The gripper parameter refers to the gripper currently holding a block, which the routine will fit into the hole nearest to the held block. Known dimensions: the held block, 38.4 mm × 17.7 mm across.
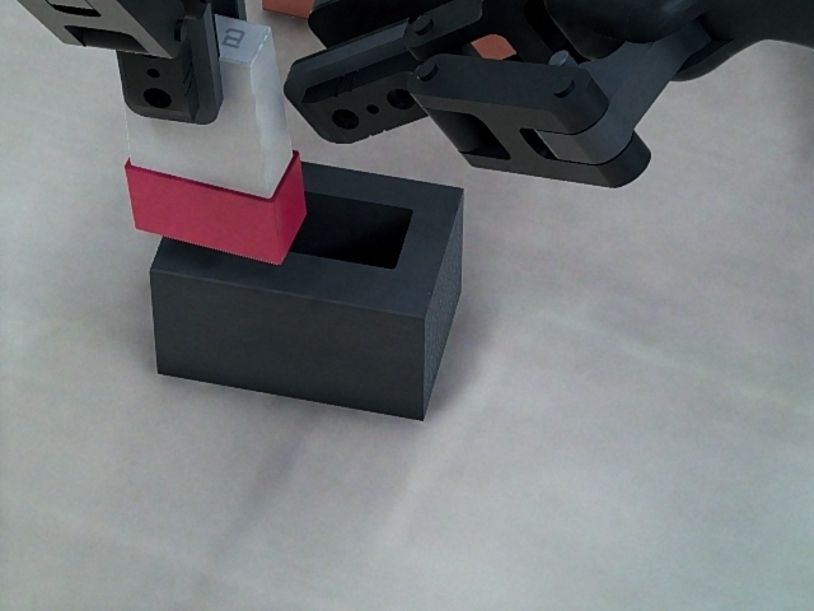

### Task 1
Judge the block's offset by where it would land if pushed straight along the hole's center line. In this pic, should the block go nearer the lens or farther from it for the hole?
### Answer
Farther
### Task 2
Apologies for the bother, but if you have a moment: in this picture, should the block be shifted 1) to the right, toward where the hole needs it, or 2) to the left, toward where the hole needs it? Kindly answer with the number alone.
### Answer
1
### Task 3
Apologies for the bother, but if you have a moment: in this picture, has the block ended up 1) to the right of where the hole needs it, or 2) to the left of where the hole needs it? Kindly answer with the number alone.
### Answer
2
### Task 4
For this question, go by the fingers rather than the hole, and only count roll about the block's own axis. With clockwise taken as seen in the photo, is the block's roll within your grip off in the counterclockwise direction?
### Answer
No
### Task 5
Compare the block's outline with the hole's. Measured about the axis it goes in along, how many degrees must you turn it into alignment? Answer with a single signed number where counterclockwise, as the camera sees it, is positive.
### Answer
+7.5 degrees
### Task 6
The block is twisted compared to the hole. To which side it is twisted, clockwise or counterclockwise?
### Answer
Clockwise
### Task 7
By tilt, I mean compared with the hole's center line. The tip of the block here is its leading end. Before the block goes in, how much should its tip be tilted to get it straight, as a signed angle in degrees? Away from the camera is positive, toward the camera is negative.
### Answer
-2.0°
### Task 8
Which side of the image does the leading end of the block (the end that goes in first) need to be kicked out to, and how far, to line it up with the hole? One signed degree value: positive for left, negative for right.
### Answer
3.4°
